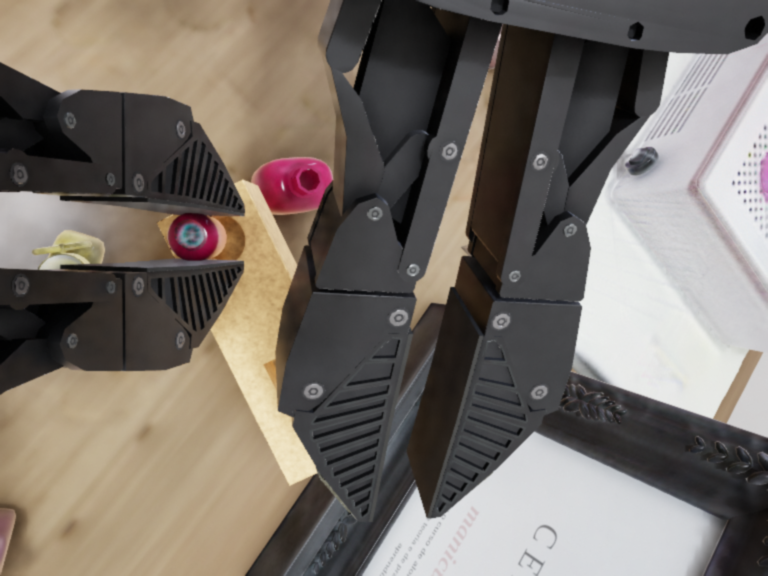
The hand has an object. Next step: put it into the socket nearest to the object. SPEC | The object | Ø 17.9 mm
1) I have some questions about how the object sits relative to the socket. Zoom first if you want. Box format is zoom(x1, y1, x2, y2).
zoom(130, 170, 280, 320)
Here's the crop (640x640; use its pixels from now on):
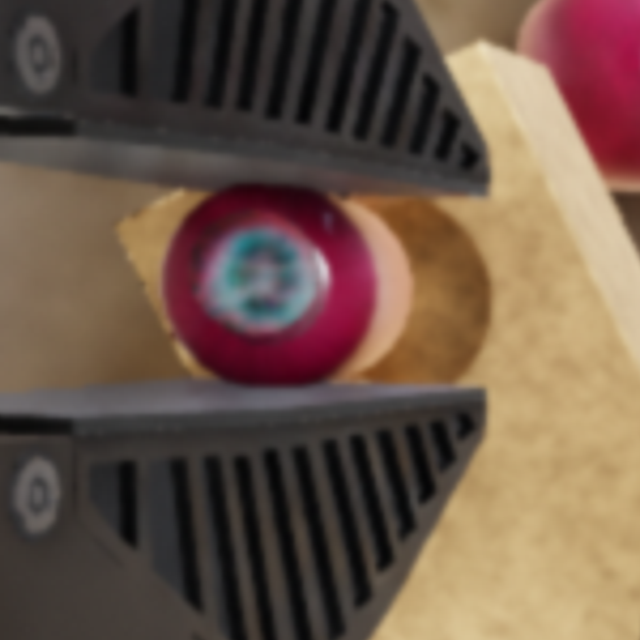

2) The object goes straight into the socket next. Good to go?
No. Swing the object's tail end 13.2 deg to the far side, pivoting on its leading end. Shift the object 5.0 mm to the near side. Then guide it straight in.
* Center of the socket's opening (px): [385, 299]
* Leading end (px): [316, 287]
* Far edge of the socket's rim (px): [279, 296]
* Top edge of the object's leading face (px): [317, 193]
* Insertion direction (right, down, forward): [0.03, -0.08, 1.00]
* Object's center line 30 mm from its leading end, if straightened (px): [190, 282]
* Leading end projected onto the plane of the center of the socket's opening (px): [335, 288]
